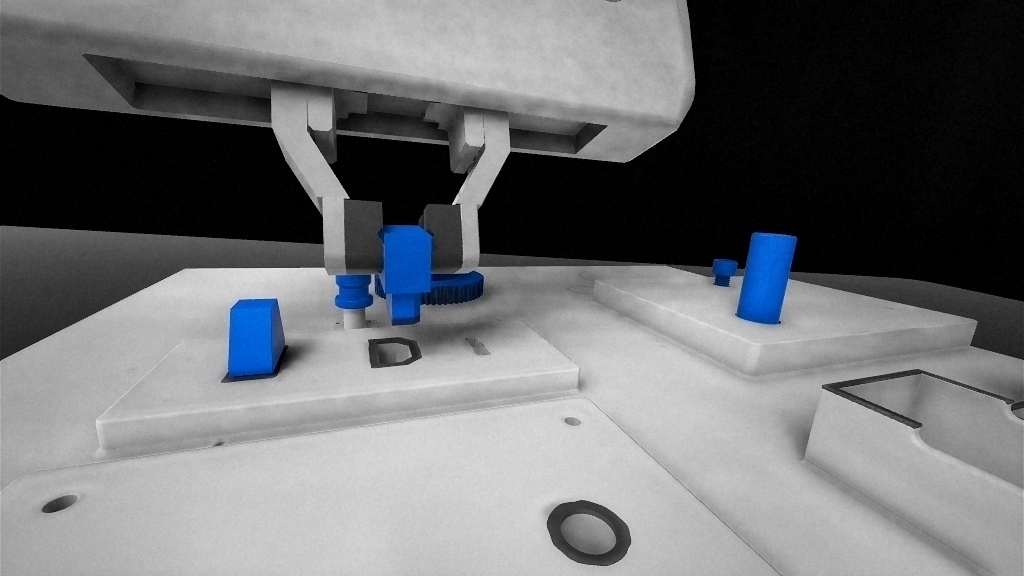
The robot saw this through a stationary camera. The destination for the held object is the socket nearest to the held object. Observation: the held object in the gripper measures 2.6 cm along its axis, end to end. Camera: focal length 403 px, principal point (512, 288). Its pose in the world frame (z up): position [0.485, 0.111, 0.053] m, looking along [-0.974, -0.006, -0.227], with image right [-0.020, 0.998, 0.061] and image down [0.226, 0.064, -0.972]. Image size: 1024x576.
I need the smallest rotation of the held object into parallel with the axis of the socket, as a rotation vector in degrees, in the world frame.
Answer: [1, -2, 0]

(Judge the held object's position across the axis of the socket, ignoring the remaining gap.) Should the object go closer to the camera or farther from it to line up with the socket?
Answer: Farther

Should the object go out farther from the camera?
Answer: Yes

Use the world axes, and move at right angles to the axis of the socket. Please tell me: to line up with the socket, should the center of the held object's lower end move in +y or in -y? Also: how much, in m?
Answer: -y, 0.0035 m

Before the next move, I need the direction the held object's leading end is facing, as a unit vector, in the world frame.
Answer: [-0.04, -0.01, -1.00]

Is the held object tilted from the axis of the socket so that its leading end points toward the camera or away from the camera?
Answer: Away

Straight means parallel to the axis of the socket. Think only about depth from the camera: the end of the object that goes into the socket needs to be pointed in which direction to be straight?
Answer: Toward the camera
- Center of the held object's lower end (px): (403, 315)
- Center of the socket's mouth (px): (394, 350)
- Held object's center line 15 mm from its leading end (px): (403, 267)
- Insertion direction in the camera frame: [-0.06, 0.97, 0.23]
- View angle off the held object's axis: 70°
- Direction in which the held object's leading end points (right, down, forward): [-0.07, 0.96, 0.27]
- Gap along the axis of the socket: 0.0129 m
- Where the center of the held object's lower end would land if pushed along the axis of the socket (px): (403, 355)
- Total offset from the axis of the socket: 0.0045 m
